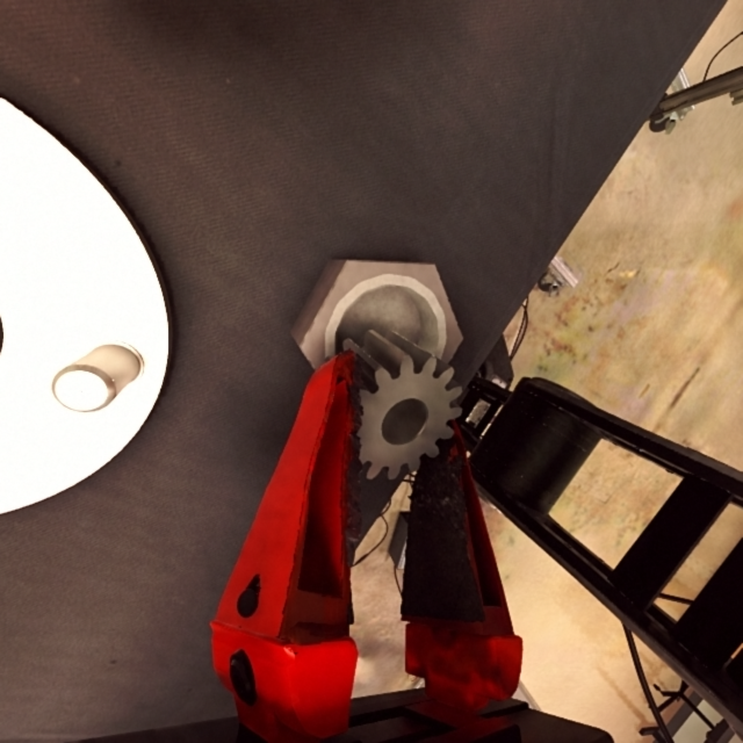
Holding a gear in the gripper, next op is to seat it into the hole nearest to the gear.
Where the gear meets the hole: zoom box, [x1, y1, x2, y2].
[190, 240, 500, 550]
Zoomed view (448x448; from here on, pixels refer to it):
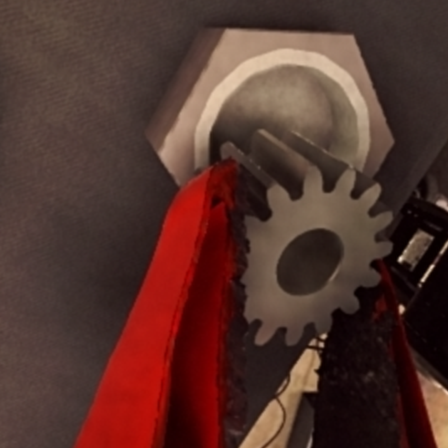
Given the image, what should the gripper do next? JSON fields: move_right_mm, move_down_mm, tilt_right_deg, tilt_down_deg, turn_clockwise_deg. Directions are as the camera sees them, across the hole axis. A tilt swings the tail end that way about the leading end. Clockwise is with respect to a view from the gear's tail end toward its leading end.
{"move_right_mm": 11.3, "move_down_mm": -12.7, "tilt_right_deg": -4, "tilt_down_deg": -6, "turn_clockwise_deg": 0}
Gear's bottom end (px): (260, 210)
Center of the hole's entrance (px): (287, 147)
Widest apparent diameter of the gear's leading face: 172 px
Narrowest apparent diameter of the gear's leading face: 139 px
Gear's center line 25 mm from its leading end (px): (310, 262)
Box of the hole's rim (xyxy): [208, 64, 358, 224]
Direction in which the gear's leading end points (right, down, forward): [-0.41, -0.39, 0.83]
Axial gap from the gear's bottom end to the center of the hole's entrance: 10 mm
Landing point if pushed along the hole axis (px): (248, 198)
